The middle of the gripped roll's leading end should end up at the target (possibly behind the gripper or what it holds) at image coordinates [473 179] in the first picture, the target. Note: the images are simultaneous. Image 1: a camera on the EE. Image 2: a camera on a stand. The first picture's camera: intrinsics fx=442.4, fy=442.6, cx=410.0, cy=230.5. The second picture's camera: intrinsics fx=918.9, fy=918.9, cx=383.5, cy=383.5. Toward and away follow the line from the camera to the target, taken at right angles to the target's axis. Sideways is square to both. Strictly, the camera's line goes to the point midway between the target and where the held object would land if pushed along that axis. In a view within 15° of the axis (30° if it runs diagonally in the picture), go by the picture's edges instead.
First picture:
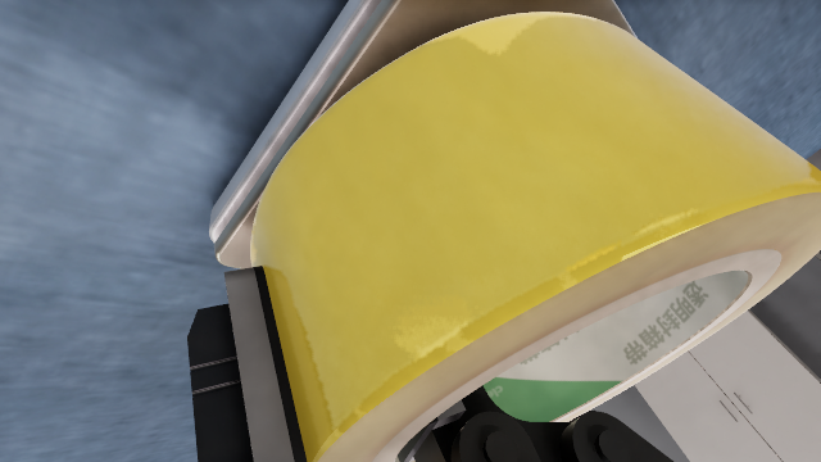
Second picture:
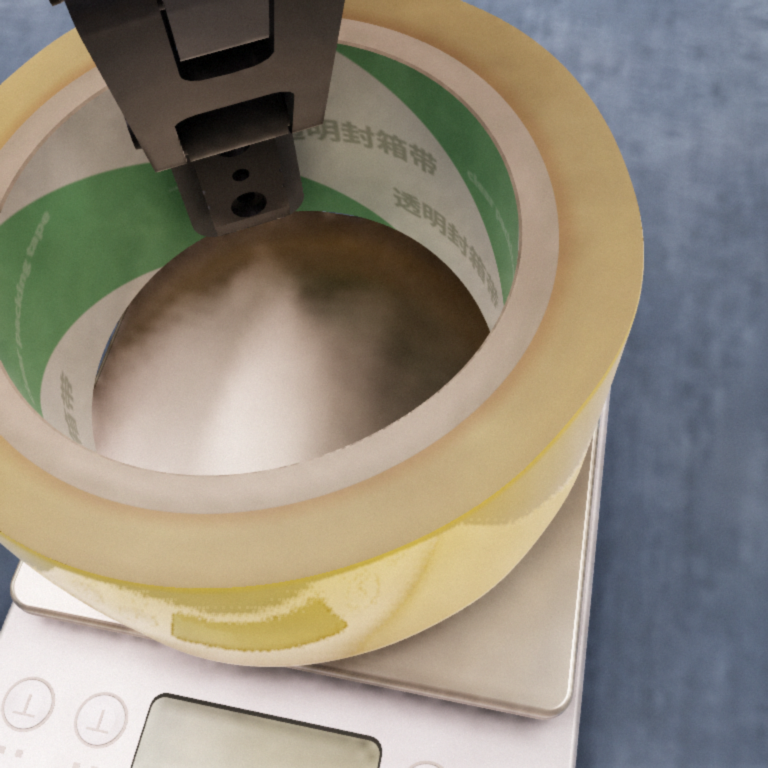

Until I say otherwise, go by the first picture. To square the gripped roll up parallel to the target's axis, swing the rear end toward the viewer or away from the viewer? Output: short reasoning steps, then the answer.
If it were straight, the gripped roll would be seen about 55° from end-on
It's seen about 58° from end-on
Its rear end leans 58 - 55 = 3° away from the viewer, so its leading end points toward the viewer
=> Toward
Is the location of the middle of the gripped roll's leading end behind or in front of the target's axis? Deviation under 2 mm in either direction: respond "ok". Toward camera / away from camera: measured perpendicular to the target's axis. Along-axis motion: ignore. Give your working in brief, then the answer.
The first picture: leading end at (465, 218), target at (473, 179)
The second picture: leading end at (300, 376), target at (339, 410)
Let g be the gap along the axis, d the offset away from the first picture's camera, and s the offset to the right in the first picture
s ≈ -7.3 mm
In the first picture it looks 7.2 mm out along the axis: 0.78 g + 0.62 d + 0.02 s = 7.2
In the second picture it looks 7.4 mm out along the axis: 0.48 g - 0.69 d - 0.55 s = 7.4
Solving: g = 8.6 mm, d = 1.1 mm
=> ok
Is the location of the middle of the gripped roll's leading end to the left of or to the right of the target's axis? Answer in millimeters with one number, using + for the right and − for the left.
-7.3
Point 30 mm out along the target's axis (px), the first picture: (531, 262)
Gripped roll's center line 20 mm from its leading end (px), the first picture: (503, 278)
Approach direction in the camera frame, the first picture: [-0.36, -0.71, 0.61]
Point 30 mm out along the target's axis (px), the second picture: (328, 326)
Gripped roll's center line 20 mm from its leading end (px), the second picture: (285, 320)
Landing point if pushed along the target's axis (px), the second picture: (305, 398)
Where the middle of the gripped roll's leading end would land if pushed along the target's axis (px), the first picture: (452, 196)
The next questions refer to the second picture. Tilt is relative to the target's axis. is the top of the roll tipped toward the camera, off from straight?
yes
